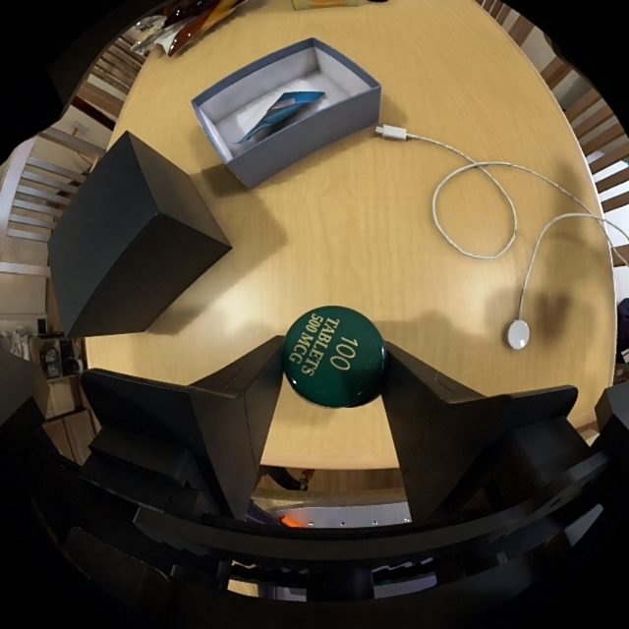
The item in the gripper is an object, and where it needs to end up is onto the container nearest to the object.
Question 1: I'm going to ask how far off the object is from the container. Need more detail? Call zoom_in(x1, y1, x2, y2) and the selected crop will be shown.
zoom_in(220, 260, 400, 440)
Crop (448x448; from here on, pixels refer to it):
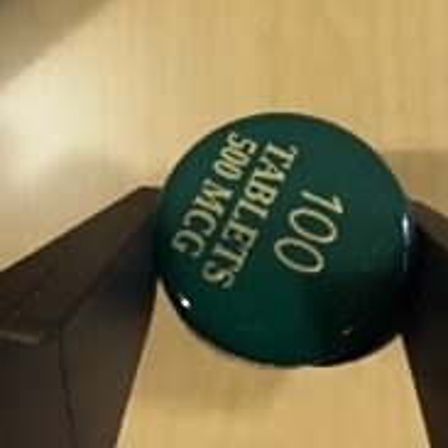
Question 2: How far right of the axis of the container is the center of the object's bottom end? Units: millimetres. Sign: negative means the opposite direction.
-7.1
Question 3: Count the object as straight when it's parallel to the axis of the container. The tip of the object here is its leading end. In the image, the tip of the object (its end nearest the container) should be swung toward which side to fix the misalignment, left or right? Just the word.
right
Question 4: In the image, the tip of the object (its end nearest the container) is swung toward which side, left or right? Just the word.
left
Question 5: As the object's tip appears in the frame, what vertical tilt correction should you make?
Tip tilted up
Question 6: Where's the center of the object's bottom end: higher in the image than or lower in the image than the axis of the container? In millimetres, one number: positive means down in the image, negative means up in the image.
-9.1
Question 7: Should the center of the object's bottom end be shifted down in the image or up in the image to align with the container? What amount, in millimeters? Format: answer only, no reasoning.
Down, 9.1 mm
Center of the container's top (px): (319, 292)
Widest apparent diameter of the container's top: 161 px
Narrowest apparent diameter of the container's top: 154 px
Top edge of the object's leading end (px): (273, 151)
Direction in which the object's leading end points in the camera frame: [-0.02, 0.41, 0.91]
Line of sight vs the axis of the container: 14°
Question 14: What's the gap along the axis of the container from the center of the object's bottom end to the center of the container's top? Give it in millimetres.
Can't tell exactly from nearly end-on: roughly 1 to 15 mm. A look from the side would settle it.
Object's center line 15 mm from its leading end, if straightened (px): (267, 275)
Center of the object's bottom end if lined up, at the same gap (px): (316, 308)
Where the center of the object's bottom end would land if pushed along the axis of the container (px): (282, 245)
